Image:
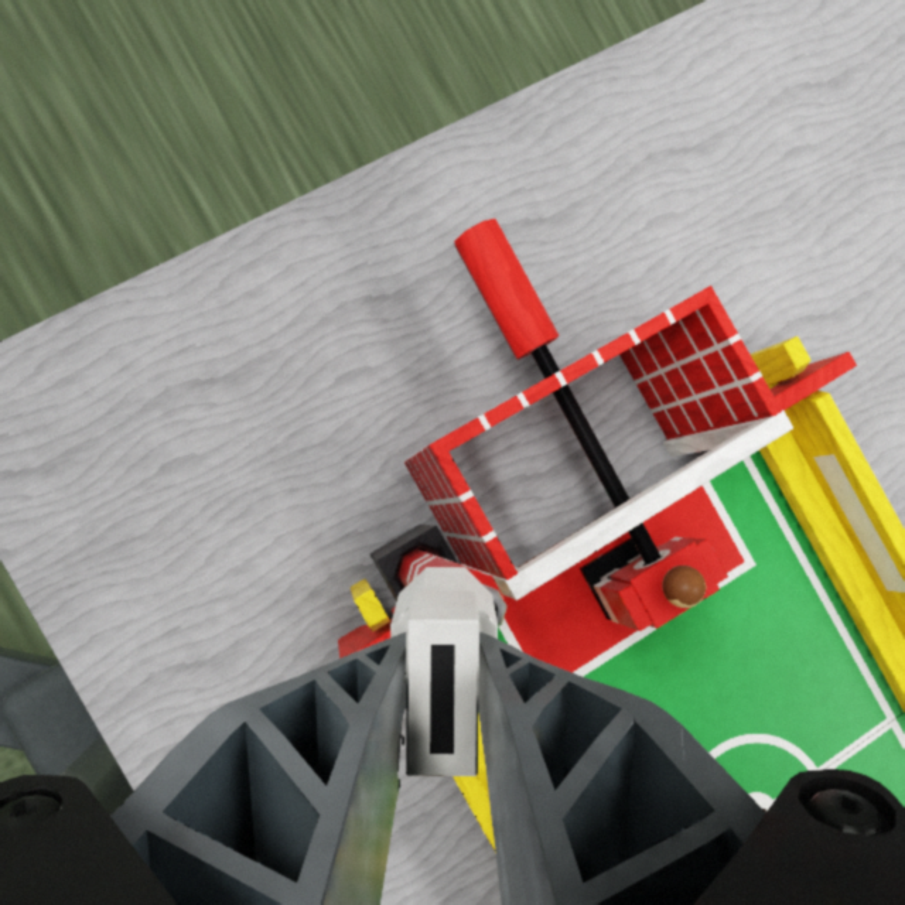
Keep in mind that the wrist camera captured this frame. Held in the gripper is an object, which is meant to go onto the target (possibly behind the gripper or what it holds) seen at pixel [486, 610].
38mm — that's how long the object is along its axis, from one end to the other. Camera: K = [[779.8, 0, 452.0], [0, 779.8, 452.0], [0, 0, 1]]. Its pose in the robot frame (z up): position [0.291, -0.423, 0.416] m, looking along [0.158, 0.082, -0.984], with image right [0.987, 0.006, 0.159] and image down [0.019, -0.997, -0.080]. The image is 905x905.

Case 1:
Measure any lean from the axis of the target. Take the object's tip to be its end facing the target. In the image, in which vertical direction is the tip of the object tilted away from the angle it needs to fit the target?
Up
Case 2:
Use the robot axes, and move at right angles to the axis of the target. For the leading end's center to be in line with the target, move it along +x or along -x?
+x
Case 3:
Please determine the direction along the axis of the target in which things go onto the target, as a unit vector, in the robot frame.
[0.00, 0.00, -1.00]
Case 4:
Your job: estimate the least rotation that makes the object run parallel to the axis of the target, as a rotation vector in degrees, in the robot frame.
[-9, 9, 0]
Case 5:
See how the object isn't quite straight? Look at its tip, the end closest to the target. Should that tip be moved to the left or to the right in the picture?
Left
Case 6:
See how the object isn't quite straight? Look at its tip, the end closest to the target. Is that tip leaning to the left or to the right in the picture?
Right
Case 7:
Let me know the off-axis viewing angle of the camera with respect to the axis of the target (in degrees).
13.4 deg
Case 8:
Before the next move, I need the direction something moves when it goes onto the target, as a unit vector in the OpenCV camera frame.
[-0.16, 0.08, 0.98]
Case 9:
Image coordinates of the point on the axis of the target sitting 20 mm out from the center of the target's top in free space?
(512, 626)
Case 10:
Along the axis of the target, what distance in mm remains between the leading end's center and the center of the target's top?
Unclear when looking along the axis: probably 0 to 5 mm. A side view would help.
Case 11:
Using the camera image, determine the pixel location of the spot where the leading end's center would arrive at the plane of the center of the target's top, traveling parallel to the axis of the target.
(443, 611)
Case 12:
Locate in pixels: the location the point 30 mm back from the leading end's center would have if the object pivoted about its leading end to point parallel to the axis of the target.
(478, 639)
